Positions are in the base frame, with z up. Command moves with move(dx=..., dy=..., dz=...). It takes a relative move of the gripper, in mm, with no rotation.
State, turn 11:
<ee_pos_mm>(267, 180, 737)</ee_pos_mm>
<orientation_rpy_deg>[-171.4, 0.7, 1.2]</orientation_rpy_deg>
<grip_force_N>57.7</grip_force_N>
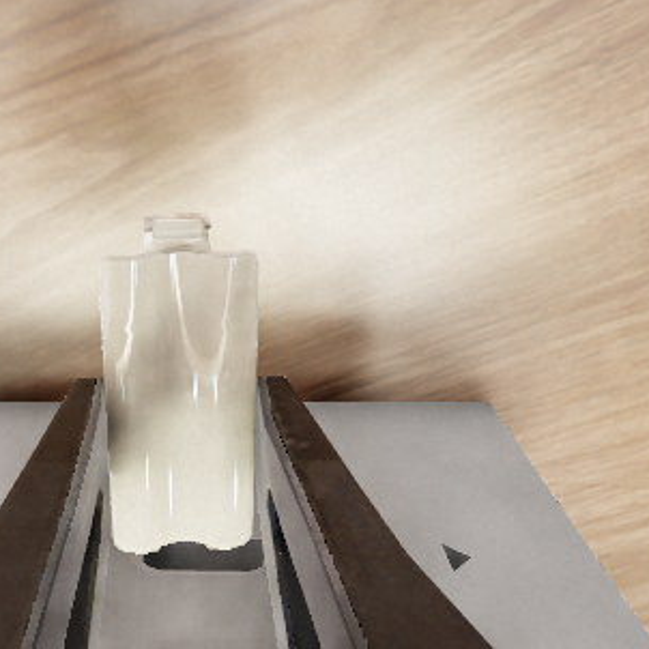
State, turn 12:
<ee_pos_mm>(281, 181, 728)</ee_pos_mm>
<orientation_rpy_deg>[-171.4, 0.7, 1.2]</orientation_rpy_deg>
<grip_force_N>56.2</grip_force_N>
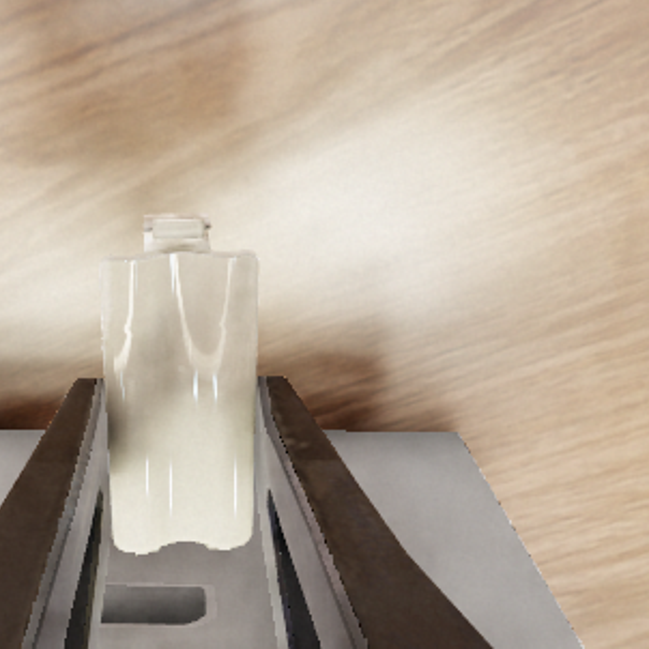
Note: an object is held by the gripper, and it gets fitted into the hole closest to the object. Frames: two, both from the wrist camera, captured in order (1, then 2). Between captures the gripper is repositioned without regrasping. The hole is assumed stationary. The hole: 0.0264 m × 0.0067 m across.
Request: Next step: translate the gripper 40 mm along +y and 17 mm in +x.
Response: move(dx=17, dy=40, dz=0)
